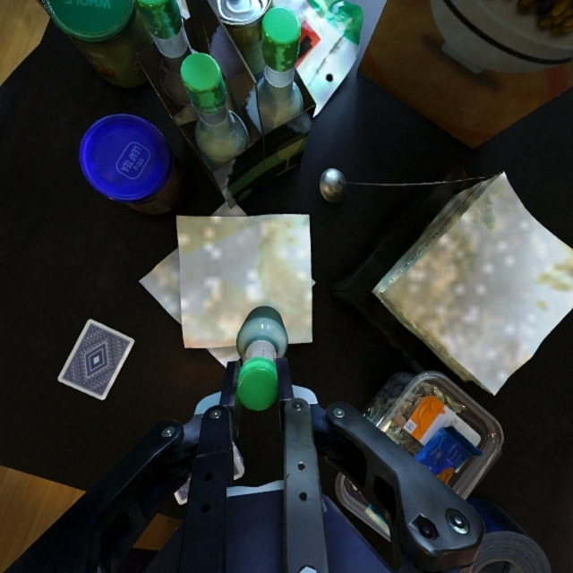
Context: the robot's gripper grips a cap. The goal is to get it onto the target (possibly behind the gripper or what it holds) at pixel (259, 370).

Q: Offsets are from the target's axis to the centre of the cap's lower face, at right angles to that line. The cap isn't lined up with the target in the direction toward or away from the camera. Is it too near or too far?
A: Too far
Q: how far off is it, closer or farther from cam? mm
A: farther, 2.4 mm
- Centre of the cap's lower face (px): (259, 375)
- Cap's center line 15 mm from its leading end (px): (258, 386)
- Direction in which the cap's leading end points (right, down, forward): [-0.08, -0.03, 1.00]
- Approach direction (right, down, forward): [-0.08, -0.03, 1.00]
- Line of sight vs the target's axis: 21°
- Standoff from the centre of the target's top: 2.0 mm
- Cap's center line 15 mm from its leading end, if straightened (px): (258, 386)
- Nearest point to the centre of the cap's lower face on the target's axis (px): (259, 372)
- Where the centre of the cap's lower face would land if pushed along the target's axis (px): (259, 374)
